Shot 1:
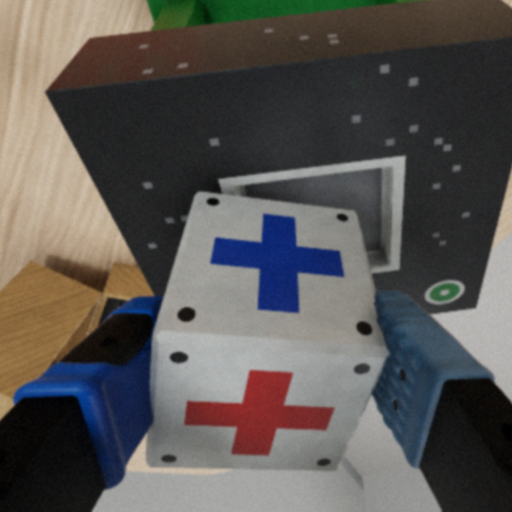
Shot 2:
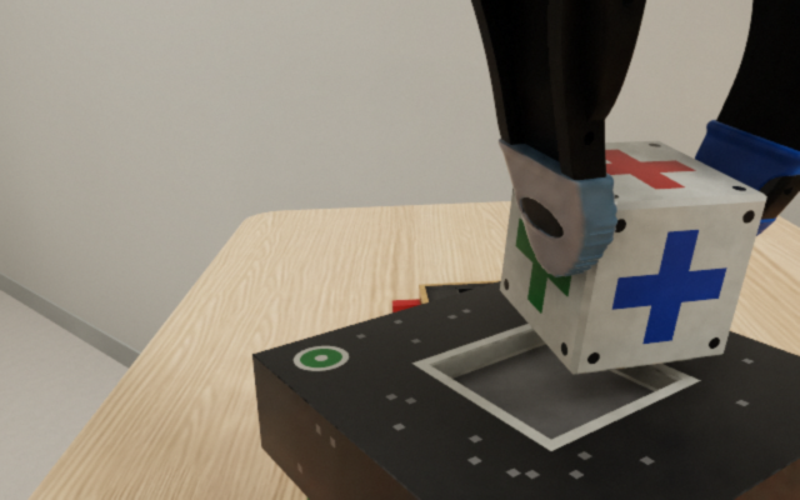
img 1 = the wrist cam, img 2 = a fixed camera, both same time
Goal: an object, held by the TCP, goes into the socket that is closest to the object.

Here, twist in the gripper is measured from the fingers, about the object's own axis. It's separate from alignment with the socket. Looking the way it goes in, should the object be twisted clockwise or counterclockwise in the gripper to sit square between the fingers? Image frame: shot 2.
It should be twisted counterclockwise in the gripper.
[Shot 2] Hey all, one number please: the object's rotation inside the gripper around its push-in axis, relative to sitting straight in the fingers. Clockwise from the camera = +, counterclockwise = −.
9°
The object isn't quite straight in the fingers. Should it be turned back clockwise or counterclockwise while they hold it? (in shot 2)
It should be turned back counterclockwise, 9 degrees.
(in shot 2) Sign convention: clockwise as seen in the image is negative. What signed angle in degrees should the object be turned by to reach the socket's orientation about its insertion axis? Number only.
17
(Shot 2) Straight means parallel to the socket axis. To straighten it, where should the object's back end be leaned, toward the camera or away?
It should be leaned away from the camera.
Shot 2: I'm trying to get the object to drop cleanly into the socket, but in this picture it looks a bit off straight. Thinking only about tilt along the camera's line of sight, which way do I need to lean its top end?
Away from the camera
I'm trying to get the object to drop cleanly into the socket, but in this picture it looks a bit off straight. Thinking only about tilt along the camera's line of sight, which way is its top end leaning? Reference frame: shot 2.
Toward the camera
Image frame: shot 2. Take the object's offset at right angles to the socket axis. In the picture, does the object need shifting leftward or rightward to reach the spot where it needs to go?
It needs shifting leftward.
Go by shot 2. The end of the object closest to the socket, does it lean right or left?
It leans left.
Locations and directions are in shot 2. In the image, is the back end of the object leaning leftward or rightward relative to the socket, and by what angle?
Rightward, 6°
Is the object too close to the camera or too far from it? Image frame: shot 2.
Too far
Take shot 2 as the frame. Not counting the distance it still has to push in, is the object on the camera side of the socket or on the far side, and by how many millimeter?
On the far side, 11 mm.
